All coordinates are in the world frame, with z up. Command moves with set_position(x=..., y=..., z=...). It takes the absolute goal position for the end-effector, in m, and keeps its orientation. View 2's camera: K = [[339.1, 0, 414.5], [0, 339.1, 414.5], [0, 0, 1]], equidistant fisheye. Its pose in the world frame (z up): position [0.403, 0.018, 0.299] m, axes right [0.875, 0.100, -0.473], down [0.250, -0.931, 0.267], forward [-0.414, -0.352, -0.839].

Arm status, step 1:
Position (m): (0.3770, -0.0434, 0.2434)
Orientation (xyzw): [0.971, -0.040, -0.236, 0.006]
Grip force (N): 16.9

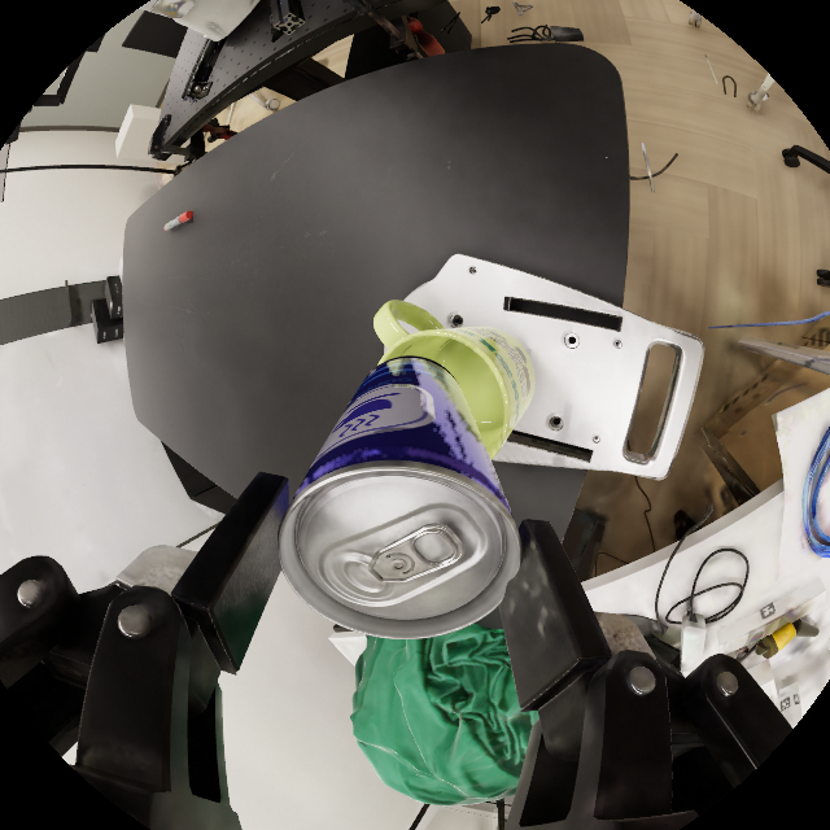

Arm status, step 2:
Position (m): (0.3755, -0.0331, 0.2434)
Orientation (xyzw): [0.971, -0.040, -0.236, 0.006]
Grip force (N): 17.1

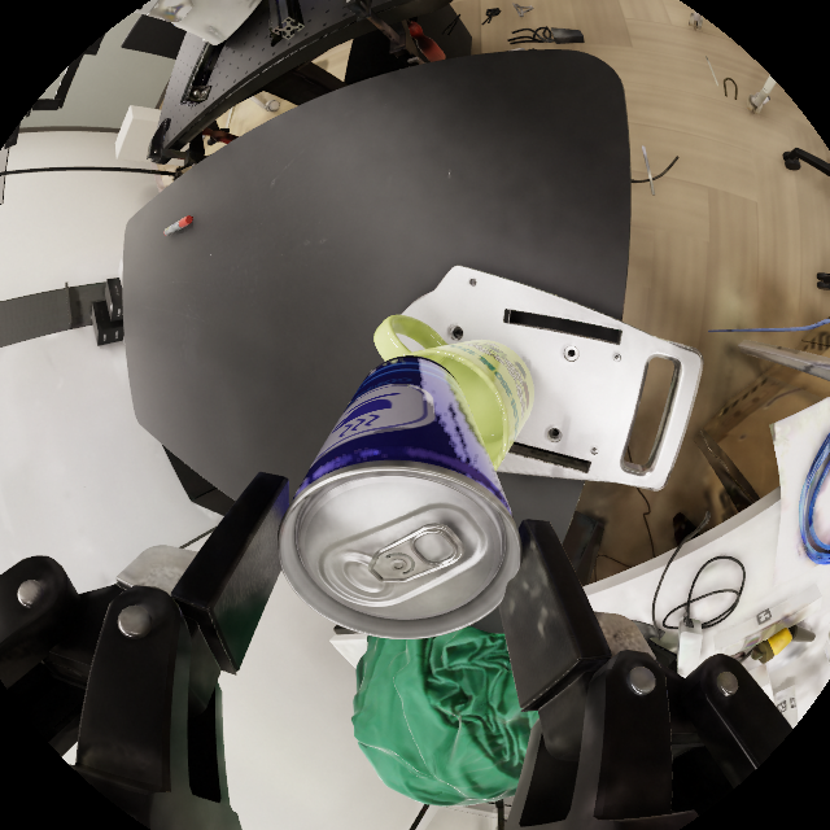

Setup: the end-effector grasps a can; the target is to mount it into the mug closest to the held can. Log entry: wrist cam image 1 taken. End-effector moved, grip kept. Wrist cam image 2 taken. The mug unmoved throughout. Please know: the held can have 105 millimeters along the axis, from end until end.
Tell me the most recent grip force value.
17.1 N
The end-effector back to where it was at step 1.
set_position(x=0.3770, y=-0.0434, z=0.2434)
